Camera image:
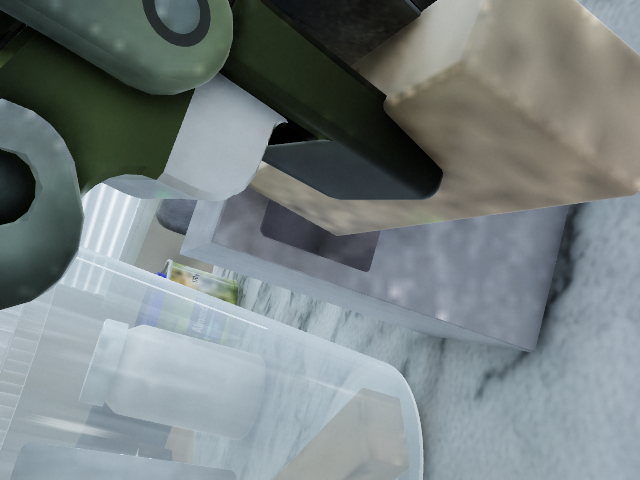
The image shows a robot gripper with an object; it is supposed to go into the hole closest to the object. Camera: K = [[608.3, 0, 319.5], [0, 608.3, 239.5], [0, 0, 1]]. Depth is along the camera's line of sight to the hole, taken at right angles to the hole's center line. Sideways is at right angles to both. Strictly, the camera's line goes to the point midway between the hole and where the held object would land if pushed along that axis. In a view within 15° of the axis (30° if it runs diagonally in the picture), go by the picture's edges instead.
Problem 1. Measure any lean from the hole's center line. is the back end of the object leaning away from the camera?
yes
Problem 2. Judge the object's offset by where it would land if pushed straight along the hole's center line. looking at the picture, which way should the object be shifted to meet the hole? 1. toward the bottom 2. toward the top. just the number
1
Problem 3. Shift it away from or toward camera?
Away
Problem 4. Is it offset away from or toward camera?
Toward
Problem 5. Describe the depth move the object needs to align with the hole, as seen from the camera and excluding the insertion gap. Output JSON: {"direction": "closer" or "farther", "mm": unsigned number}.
{"direction": "farther", "mm": 2.9}
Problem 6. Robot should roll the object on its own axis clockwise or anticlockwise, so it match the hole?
anticlockwise
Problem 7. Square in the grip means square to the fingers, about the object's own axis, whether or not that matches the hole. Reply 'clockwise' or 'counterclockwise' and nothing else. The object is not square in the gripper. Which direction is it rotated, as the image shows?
clockwise
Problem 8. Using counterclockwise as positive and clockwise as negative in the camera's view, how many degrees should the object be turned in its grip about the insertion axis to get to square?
+7°
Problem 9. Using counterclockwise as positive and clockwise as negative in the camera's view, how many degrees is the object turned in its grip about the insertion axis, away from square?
-7°
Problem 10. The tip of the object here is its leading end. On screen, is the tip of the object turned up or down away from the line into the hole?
up
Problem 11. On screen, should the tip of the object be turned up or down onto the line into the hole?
down
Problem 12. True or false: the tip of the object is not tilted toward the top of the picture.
False
